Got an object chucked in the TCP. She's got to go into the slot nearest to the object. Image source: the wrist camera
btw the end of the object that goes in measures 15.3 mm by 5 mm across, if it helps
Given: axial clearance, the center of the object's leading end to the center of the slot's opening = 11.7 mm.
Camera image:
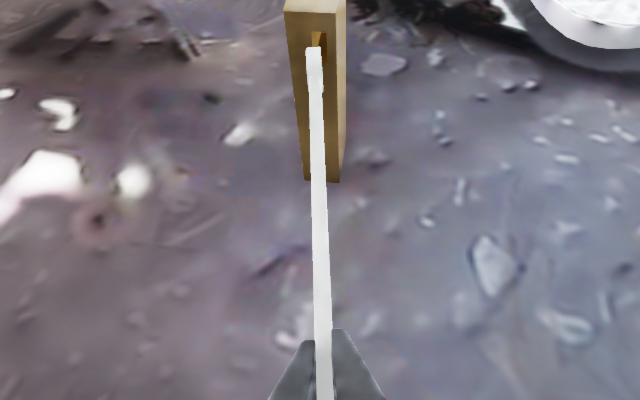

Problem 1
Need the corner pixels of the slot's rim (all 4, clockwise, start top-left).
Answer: (311, 31), (326, 32), (327, 66), (313, 65)
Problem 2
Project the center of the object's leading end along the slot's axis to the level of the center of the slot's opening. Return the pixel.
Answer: (318, 35)
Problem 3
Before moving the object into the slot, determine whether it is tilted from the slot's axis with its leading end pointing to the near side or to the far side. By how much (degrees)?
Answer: far side, 2°
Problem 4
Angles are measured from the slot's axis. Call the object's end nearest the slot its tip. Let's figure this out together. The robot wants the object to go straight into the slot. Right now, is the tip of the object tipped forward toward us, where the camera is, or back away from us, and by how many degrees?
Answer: Back away from us, 2 degrees.
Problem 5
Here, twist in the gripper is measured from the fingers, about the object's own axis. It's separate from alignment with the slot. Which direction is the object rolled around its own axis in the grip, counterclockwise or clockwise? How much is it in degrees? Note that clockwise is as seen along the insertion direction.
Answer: counterclockwise, 1°
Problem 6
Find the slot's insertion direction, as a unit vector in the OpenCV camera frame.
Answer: [0.14, -0.82, 0.55]
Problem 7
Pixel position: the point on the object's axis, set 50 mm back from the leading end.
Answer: (318, 165)
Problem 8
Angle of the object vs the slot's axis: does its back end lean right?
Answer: yes
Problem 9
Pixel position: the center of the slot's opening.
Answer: (319, 49)
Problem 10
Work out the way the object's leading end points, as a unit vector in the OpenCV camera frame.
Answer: [-0.03, -0.83, 0.56]
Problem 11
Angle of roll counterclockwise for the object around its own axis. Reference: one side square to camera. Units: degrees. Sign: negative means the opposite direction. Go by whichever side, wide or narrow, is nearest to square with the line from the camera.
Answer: 2
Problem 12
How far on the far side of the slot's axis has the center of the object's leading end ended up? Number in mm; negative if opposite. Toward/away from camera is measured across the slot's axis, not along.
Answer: -6.1
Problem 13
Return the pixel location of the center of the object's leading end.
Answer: (314, 56)
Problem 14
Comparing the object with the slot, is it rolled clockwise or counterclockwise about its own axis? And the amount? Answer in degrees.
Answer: counterclockwise, 1°
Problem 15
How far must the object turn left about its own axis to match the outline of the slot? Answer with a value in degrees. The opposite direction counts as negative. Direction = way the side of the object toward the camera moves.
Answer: -1
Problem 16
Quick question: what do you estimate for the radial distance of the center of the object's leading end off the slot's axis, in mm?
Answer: 6.2 mm
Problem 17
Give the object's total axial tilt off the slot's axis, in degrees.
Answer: 10°
